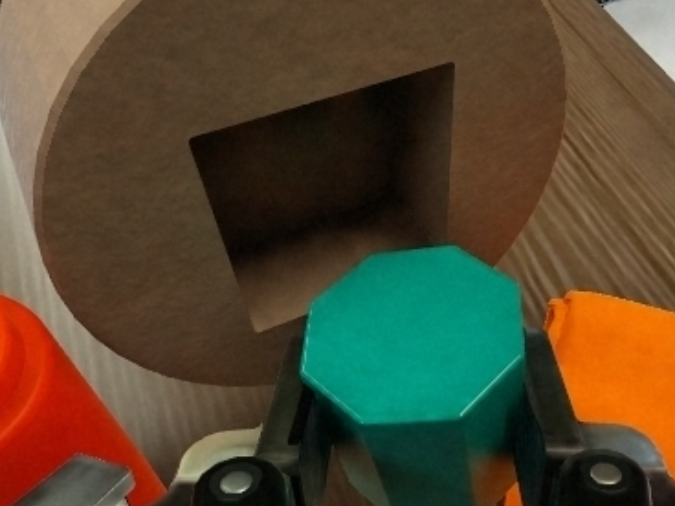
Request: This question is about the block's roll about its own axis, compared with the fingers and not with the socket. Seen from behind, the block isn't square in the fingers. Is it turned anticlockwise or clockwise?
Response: anticlockwise
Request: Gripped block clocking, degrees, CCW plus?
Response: +7°
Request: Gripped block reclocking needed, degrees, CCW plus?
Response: -7°
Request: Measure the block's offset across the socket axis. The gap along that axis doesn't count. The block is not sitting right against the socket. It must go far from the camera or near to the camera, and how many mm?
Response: Near to the camera, by 30.2 mm.
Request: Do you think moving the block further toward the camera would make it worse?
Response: No
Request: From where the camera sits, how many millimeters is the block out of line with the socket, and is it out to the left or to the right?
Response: 1.8 mm, to the right
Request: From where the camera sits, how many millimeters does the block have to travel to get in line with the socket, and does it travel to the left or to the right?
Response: 1.8 mm, to the left
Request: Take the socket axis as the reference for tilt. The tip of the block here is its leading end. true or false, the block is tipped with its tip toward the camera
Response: false
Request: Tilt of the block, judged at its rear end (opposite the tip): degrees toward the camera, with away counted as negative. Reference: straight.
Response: 13°
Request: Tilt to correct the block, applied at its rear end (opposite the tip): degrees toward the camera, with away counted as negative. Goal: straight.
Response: -13°
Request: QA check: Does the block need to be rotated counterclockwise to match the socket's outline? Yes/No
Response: No
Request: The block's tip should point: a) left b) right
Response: a
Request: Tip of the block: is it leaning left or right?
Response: Right.
